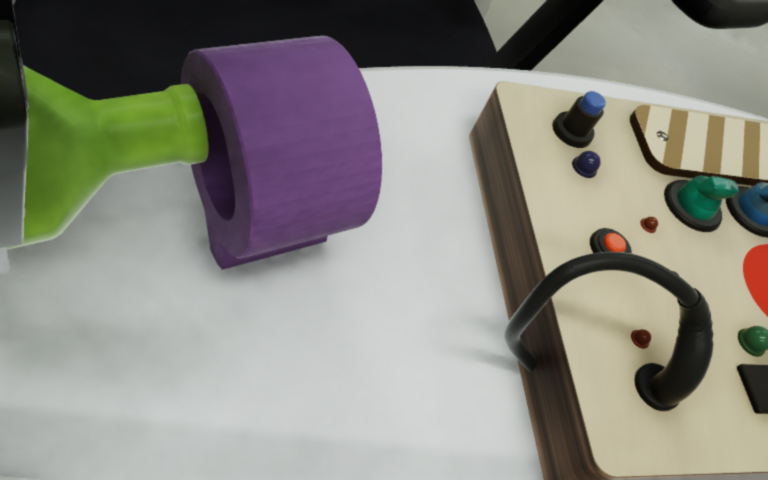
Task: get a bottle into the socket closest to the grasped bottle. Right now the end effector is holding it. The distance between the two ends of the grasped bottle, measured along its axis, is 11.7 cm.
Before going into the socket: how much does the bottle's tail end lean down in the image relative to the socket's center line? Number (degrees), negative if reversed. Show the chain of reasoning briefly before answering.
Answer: Leading end at (196, 123)
30 mm back along its center line: (77, 142)
If it were straight, that would be at (77, 142)
The difference has a component of 0.3 px down in the image
At about 4.13 px/mm, that's 0.3 / 4.13 = 0.1 mm
Its tail end leans asin(0.1 / 30) = 0° that way
=> 0
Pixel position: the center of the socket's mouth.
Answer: (212, 158)
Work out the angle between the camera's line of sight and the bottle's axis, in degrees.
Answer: 77°
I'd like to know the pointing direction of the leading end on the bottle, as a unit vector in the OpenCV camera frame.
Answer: [0.86, -0.24, 0.44]
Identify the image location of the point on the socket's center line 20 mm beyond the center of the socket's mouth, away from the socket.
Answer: (137, 172)
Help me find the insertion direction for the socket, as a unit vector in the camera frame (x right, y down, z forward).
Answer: [0.86, -0.24, 0.45]
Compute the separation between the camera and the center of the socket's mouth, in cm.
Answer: 18.4 cm
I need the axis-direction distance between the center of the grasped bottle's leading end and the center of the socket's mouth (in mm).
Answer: 1.9 mm
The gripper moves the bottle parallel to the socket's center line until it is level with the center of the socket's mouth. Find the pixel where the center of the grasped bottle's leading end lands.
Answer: (203, 122)
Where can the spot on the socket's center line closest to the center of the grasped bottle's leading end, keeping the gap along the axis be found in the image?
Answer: (205, 159)
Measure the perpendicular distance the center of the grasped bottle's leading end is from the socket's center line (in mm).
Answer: 10.0 mm
